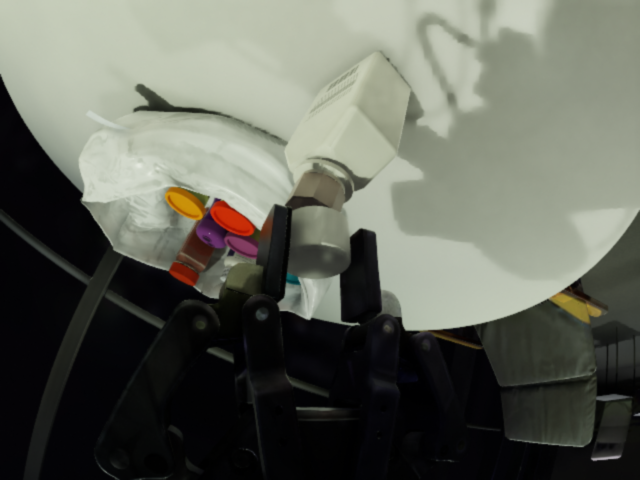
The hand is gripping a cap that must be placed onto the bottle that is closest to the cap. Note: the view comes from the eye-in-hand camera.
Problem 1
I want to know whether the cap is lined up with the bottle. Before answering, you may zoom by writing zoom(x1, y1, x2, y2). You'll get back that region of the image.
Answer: zoom(260, 180, 390, 310)
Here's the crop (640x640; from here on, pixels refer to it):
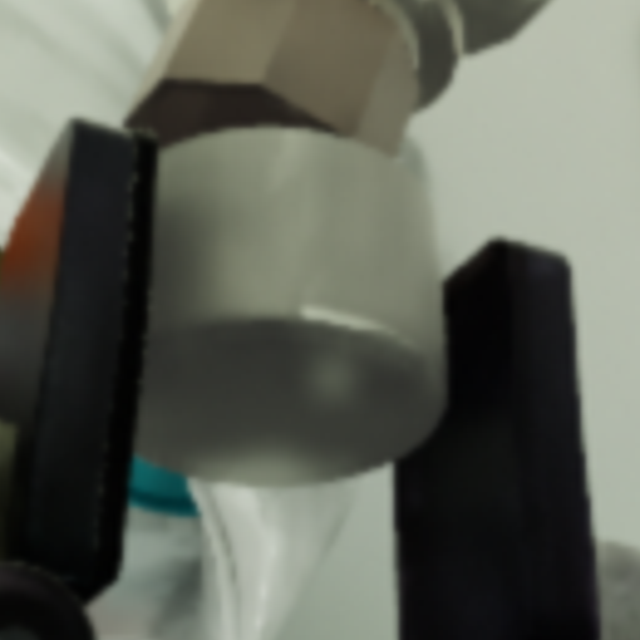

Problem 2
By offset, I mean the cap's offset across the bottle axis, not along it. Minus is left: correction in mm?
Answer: -4 mm

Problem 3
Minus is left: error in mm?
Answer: 4 mm

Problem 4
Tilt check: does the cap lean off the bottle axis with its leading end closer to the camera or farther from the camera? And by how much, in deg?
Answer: farther, 9°

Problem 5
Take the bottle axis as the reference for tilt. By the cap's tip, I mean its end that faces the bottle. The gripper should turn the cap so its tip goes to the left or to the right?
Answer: So the tip goes to the right.

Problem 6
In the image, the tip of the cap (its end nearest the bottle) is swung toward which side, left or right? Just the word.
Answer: left

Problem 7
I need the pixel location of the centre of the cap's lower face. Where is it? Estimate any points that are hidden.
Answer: (270, 237)

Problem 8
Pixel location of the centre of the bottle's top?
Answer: (248, 166)

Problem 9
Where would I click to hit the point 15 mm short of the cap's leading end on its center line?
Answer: (269, 381)

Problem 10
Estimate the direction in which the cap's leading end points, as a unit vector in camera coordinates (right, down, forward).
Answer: [-0.01, -0.83, 0.56]

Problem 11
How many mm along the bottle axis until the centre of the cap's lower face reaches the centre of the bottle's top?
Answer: 6 mm

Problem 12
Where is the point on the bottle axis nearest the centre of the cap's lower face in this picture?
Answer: (225, 221)

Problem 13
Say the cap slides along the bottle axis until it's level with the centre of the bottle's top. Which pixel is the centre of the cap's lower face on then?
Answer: (292, 181)

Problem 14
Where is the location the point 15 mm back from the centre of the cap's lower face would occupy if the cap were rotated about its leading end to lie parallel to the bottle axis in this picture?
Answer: (213, 380)
